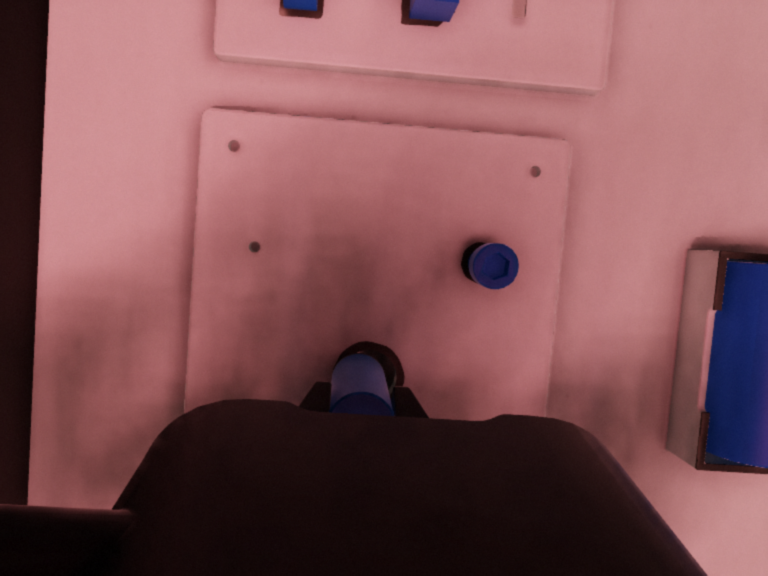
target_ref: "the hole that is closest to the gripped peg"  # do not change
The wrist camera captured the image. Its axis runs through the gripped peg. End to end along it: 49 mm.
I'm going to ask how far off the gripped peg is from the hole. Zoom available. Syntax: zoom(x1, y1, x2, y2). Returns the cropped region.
zoom(300, 280, 460, 440)
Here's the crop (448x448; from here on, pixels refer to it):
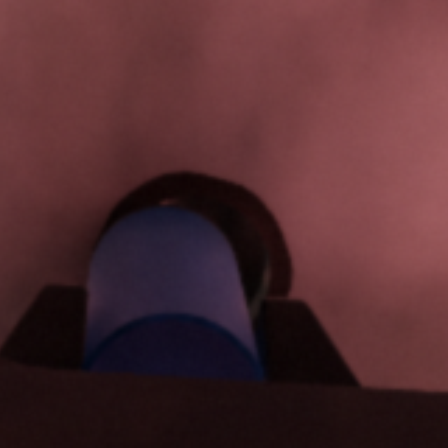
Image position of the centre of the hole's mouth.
[192, 273]
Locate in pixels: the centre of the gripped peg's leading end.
[163, 276]
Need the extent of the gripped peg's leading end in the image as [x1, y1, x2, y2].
[89, 203, 236, 348]
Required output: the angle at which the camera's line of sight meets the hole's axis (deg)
12°
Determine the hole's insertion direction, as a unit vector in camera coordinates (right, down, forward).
[-0.05, -0.07, 1.00]
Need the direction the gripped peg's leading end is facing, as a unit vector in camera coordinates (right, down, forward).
[-0.05, -0.09, 1.00]
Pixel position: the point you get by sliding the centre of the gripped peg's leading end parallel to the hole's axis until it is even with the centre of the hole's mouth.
[163, 273]
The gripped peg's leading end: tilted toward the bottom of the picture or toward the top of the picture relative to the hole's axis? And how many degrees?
up, 1°
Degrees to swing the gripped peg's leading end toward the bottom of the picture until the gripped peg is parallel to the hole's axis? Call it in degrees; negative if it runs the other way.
1
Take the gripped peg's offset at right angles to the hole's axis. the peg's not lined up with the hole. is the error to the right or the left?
to the left
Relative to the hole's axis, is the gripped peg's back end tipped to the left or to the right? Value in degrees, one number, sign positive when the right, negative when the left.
0
